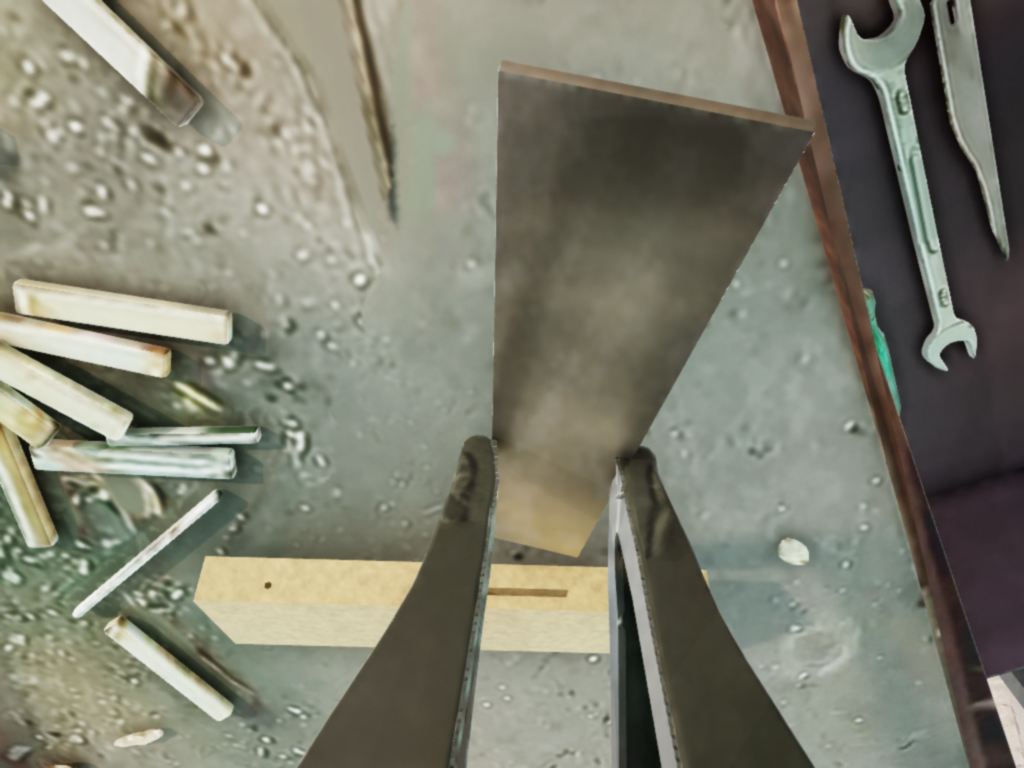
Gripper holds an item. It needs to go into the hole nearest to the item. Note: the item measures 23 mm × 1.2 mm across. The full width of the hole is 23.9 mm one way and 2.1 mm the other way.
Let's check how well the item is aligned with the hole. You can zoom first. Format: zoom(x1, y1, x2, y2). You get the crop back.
zoom(370, 210, 800, 640)
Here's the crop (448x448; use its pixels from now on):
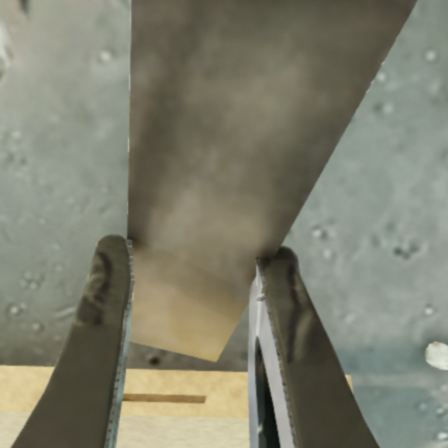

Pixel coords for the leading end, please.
(171, 349)

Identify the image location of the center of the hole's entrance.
(159, 398)

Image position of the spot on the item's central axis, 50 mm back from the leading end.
(186, 291)

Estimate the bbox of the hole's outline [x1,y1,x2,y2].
[111, 392, 207, 403]

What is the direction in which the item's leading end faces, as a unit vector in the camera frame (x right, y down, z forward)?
[-0.03, 0.41, 0.91]

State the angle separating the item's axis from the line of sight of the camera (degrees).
13°

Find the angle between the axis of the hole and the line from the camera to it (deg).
19°

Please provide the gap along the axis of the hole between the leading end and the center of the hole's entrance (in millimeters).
9.3 mm

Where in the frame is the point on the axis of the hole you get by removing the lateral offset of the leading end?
(160, 385)

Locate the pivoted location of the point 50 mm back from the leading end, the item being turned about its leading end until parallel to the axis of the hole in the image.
(184, 247)

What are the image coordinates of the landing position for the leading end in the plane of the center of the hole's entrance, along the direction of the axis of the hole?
(169, 363)

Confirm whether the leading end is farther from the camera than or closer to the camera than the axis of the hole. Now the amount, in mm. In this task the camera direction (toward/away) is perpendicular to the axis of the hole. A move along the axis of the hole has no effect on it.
Farther, 9.5 mm

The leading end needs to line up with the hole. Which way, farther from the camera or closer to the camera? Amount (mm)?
Closer, 9.5 mm

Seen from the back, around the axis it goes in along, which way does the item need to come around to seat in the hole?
Counterclockwise

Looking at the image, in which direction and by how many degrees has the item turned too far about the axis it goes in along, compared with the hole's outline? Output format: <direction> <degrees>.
clockwise 12

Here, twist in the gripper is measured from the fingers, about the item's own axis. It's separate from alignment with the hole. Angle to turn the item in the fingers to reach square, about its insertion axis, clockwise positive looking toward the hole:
-9°

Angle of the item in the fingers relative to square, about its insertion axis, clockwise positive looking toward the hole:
+9°

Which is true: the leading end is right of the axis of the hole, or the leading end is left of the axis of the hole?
Right

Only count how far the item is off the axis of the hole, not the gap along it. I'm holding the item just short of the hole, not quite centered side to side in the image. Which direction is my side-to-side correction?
Leftward.

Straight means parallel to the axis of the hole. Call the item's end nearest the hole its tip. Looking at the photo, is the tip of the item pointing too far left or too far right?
It's pointing too far left.

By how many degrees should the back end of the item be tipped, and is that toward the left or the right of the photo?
2°, toward the left.

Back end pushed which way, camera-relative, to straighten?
Away from the camera.
